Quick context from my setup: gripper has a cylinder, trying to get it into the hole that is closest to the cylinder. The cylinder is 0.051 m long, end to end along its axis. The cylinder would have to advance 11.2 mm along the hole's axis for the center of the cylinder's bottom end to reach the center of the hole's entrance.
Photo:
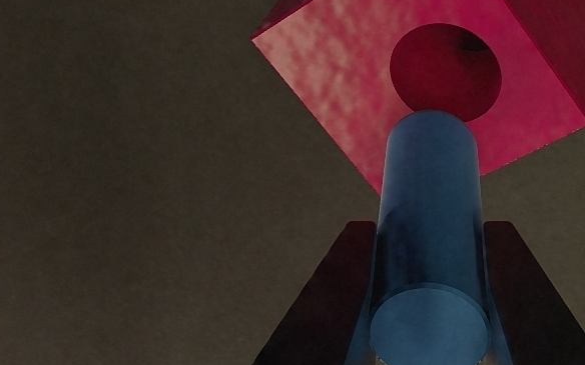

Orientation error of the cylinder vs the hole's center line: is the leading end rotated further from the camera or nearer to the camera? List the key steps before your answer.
If it were straight, the cylinder would be seen about 35° from end-on
It's seen about 28° from end-on
Its tail end leans 35 - 28 = 7° nearer to the camera, so its leading end points further from the camera
Final answer: further
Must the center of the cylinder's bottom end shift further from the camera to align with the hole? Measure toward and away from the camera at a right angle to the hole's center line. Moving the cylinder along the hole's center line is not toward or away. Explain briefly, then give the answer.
Leading end at [431, 149], hole at [445, 75]
Gap along the axis ≈ 11.2 mm
Pushed straight in, it lands at [442, 117]
Its miss has a component of 41.0 px further from the camera
Scale that way ≈ 4.61 px/mm
Offset = 41.0 / 4.61 = 8.9 mm
Final answer: no
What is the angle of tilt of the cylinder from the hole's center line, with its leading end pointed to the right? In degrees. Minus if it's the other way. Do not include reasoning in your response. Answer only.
-8
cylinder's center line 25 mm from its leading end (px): [429, 226]
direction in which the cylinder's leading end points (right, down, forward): [0.03, -0.45, 0.89]
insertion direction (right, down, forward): [0.20, -0.51, 0.84]
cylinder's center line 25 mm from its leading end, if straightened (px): [403, 235]
